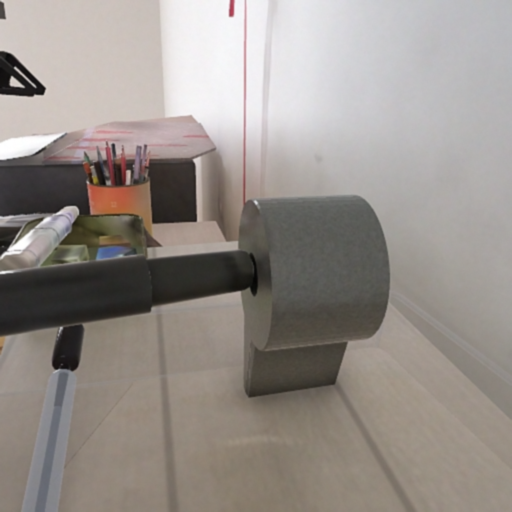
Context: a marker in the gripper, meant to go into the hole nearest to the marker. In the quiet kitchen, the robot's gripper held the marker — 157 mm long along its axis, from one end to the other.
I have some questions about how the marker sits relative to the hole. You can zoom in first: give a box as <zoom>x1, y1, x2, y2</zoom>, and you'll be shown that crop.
<zoom>80, 130, 320, 370</zoom>
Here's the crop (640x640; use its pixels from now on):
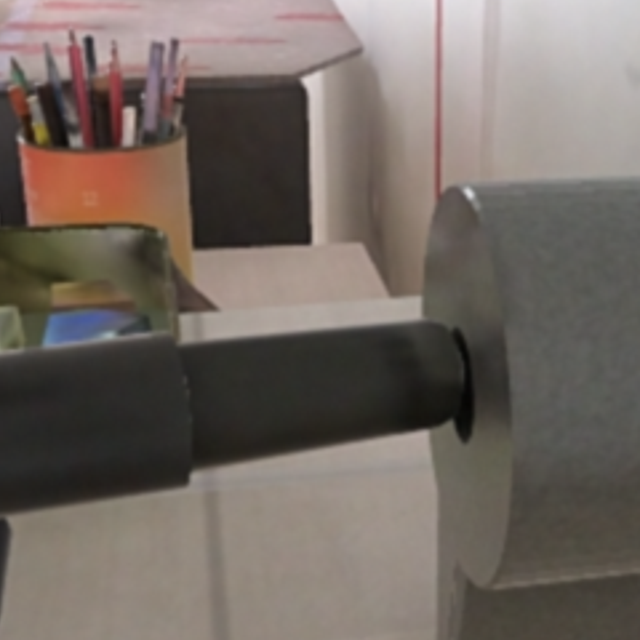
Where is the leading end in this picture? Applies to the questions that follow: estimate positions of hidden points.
[451, 369]
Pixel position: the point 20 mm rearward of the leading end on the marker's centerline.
[285, 392]
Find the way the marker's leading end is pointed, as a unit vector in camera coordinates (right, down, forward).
[0.90, -0.12, 0.42]
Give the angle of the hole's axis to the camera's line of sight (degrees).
78°
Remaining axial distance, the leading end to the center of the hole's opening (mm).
1.5 mm
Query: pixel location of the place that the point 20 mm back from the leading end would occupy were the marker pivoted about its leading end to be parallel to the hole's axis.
[278, 381]
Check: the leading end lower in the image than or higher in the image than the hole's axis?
Higher
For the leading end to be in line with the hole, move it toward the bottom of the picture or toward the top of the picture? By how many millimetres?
Down, 1.9 mm
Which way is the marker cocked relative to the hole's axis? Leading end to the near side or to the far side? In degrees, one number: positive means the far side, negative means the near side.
12
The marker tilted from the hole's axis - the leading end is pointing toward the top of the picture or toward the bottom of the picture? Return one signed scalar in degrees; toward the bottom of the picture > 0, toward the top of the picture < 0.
-4
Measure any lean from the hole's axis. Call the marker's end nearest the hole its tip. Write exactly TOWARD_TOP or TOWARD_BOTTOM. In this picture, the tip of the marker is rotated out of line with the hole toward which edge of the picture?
TOWARD_TOP
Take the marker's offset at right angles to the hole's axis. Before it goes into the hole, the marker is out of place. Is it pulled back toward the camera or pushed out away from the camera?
Pulled back
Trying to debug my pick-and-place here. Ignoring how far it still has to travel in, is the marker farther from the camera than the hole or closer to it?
Closer
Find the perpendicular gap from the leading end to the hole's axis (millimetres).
3.6 mm
